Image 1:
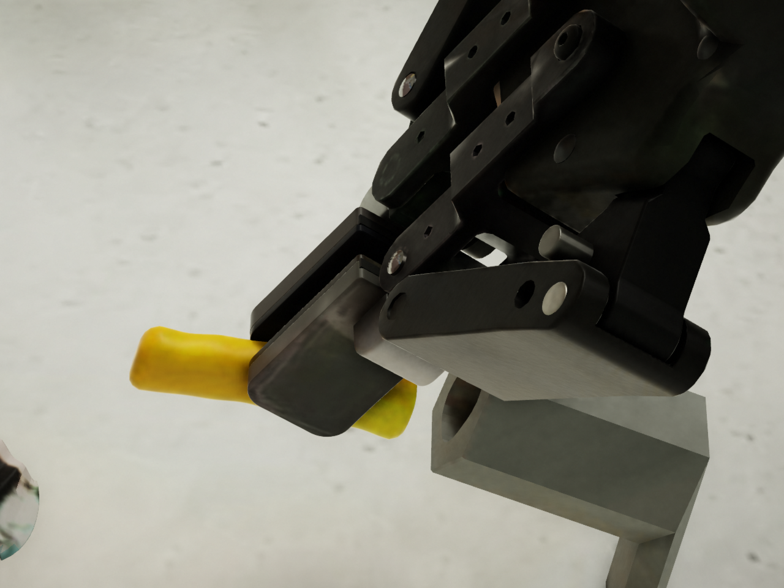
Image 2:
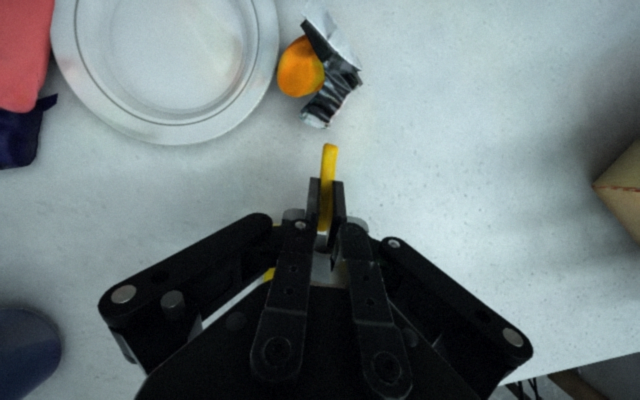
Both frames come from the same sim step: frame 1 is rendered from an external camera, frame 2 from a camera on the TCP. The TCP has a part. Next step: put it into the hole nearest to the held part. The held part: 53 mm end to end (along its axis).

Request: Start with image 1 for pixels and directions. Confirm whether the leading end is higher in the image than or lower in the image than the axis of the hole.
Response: Lower

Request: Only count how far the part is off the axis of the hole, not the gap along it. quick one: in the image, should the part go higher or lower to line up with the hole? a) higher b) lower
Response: a
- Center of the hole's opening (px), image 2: (323, 245)
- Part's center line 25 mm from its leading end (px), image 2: (324, 190)
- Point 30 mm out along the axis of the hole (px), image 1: (318, 345)
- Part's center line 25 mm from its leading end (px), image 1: (283, 382)

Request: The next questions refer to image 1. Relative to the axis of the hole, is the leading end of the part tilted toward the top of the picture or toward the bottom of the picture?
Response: Up
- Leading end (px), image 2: (318, 229)
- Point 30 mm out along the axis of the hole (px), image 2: (332, 202)
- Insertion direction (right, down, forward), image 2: [-0.18, 0.91, 0.37]
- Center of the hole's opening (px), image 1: (462, 396)

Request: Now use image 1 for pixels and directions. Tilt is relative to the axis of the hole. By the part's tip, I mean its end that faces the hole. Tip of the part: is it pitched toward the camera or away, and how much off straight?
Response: Toward, 5°

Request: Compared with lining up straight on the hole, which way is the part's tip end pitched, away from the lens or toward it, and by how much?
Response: Toward the lens, 5°
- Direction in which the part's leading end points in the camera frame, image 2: [-0.15, 0.97, 0.21]
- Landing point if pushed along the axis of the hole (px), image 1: (456, 422)
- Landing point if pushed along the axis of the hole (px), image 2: (315, 242)

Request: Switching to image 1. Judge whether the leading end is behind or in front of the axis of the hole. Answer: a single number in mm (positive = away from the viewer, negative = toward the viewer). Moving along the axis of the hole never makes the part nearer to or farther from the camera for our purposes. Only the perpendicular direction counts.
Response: -1.7

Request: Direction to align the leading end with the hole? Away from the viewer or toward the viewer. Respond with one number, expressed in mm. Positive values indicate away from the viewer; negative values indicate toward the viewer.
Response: +1.7
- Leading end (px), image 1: (412, 407)
